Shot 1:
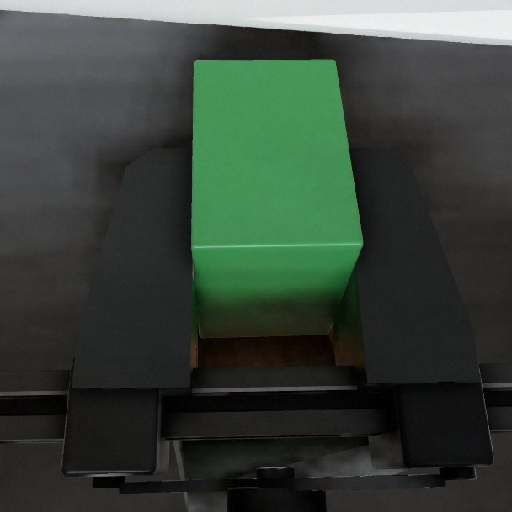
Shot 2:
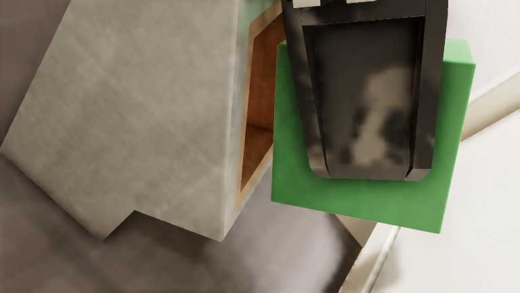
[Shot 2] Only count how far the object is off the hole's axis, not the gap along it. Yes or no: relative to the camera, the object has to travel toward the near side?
Yes
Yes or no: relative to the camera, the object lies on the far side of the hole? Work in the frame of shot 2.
Yes
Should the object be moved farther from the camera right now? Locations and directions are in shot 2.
No
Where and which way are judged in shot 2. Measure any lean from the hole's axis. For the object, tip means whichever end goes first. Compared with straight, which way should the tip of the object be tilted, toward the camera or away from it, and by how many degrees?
Toward the camera, 2°
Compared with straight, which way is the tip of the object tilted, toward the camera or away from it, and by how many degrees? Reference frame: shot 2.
Away from the camera, 2°
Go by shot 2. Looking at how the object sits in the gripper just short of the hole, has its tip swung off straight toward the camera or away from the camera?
Its tip has swung 2° away from the camera.
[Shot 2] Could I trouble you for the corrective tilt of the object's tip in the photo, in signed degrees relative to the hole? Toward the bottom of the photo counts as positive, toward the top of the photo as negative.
-8°
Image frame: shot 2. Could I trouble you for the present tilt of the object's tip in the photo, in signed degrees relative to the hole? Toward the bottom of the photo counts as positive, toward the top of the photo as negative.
+8°
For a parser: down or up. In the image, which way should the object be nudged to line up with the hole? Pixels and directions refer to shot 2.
up
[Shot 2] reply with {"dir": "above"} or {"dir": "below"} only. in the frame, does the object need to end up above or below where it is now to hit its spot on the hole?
{"dir": "above"}
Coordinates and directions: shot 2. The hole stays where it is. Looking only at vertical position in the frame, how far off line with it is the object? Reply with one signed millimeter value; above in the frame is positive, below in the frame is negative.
-2 mm
